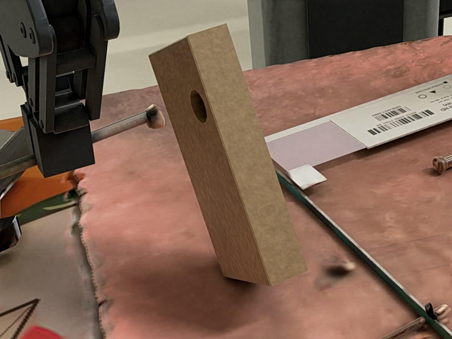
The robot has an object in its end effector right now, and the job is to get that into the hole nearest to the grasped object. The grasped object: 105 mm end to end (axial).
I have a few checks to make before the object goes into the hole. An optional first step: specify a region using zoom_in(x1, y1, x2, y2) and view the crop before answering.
zoom_in(30, 0, 250, 220)
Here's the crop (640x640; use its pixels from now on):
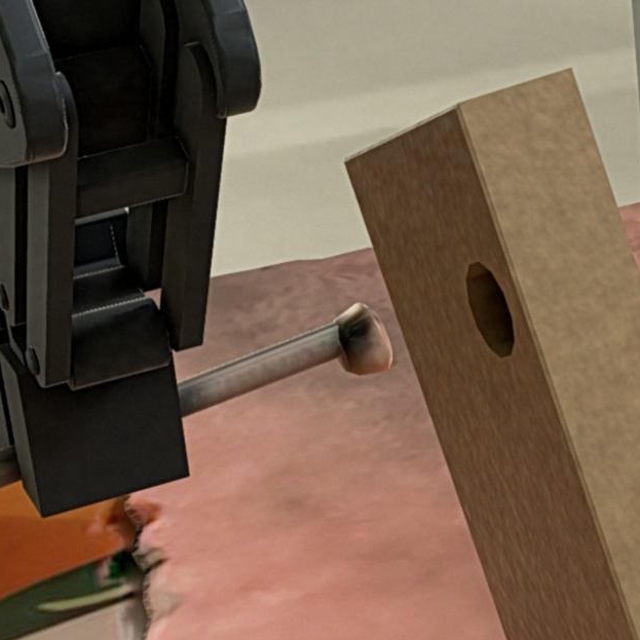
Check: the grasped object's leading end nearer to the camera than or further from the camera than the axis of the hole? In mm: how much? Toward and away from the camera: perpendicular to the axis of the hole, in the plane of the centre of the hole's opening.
Nearer, 7.5 mm
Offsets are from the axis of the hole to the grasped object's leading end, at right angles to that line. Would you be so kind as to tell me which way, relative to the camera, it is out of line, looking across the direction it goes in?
Toward the camera
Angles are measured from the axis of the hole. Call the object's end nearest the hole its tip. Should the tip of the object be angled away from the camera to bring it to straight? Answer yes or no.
yes
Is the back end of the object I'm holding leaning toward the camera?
No.
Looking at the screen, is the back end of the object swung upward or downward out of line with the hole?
downward
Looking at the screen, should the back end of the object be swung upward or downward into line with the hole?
upward
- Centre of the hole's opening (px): (489, 310)
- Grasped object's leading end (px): (380, 334)
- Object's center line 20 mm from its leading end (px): (231, 392)
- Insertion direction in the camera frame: [0.87, -0.33, 0.37]
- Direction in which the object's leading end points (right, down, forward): [0.88, -0.37, 0.29]
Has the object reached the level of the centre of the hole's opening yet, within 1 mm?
No
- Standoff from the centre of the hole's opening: 17.8 mm
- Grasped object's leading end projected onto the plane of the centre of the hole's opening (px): (506, 290)
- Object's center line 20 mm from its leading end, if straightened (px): (232, 385)
